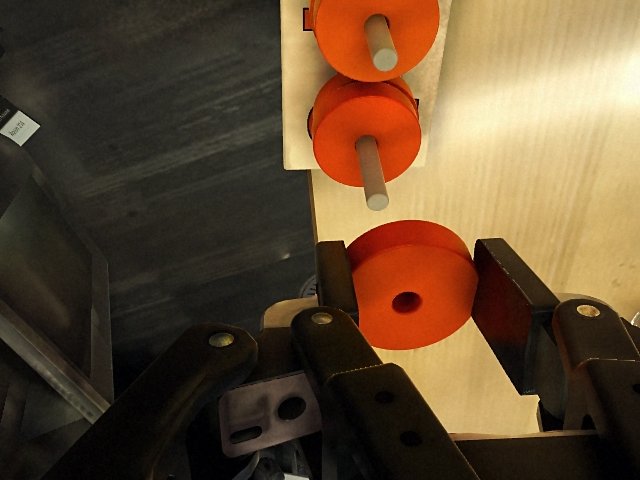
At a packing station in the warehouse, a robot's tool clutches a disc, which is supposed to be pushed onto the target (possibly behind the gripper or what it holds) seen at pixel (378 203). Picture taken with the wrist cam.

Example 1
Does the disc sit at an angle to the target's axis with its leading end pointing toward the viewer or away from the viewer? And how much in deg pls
away, 4°
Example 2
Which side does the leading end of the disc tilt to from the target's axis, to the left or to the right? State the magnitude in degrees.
left, 1°
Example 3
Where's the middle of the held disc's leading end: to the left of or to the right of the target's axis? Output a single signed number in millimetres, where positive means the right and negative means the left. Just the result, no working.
2.3
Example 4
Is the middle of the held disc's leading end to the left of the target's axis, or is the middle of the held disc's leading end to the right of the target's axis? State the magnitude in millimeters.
right, 2.3 mm
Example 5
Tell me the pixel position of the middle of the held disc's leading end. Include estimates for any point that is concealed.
(402, 274)
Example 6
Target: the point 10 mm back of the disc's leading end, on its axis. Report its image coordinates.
(409, 300)
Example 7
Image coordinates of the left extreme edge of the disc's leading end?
(334, 290)
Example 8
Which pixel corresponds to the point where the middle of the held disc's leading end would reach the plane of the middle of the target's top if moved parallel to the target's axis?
(385, 201)
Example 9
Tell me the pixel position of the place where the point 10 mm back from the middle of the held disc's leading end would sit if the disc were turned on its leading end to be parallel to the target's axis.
(408, 302)
